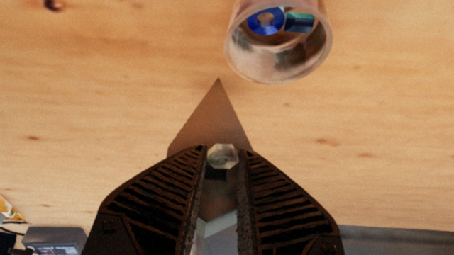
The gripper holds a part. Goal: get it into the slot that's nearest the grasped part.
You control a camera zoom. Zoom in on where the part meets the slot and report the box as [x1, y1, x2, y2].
[160, 120, 260, 220]
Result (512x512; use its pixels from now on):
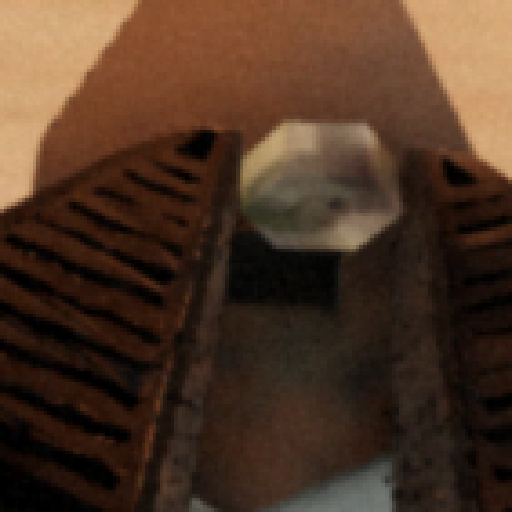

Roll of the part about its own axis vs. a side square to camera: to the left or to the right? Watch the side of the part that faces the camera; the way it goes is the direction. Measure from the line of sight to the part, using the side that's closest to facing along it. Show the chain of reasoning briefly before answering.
Across its leading end, its midline runs from (265, 223) to (363, 225)
Square to the camera, that would run from (266, 216) to (363, 231)
So it's rolled about 9° to the right
Answer: Right

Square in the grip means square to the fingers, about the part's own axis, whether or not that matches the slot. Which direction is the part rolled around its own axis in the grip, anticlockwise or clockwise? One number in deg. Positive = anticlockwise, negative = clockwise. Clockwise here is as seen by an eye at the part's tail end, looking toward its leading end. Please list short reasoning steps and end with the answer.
Across its leading end, its midline runs from (265, 223) to (363, 225)
Square in the fingers, that would run from (265, 218) to (363, 229)
So it's rolled about 6° anticlockwise
Answer: 6

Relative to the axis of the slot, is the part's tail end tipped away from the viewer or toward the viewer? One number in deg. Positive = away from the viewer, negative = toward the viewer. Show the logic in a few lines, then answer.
Leading end at (314, 224)
10 mm back along its center line: (325, 157)
If it were straight, that would be at (323, 161)
The difference has a component of 4.0 px away from the viewer
At about 10.6 px/mm, that's 4.0 / 10.6 = 0.4 mm
Its tail end leans asin(0.4 / 10) = 2° that way, so its leading end points toward the viewer
Answer: 2

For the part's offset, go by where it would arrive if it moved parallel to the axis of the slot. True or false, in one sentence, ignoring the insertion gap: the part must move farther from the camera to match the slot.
False, it must not move farther from the camera.

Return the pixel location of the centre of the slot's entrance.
(255, 267)

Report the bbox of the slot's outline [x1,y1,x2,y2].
[164, 225, 344, 310]

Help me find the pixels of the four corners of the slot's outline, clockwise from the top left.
(173, 225), (344, 240), (340, 310), (164, 296)

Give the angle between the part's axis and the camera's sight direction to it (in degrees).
32 degrees

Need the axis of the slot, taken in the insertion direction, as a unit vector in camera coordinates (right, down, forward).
[-0.09, 0.58, 0.81]

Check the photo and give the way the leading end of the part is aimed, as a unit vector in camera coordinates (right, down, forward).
[-0.10, 0.61, 0.78]

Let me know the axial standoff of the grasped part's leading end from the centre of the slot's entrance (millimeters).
5.6 mm

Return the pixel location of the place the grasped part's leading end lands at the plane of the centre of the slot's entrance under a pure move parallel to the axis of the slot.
(309, 256)
